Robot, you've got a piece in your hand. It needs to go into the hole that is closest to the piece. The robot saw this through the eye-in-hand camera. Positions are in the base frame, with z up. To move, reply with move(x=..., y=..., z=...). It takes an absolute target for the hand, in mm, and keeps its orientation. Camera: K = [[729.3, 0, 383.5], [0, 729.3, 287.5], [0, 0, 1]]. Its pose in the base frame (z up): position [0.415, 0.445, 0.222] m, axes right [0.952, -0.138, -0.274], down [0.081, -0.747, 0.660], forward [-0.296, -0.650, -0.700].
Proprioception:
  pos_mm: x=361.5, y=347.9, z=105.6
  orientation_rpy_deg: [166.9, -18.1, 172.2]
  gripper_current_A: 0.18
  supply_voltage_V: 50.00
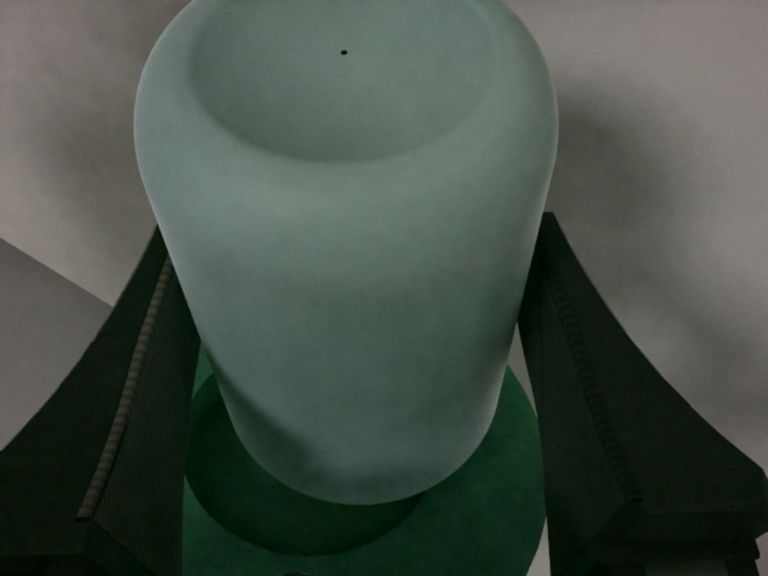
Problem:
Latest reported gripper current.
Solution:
0.18 A
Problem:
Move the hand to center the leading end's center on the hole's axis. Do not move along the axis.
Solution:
move(x=350.8, y=350.9, z=109.3)
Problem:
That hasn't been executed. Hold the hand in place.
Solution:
move(x=361.5, y=347.9, z=105.6)
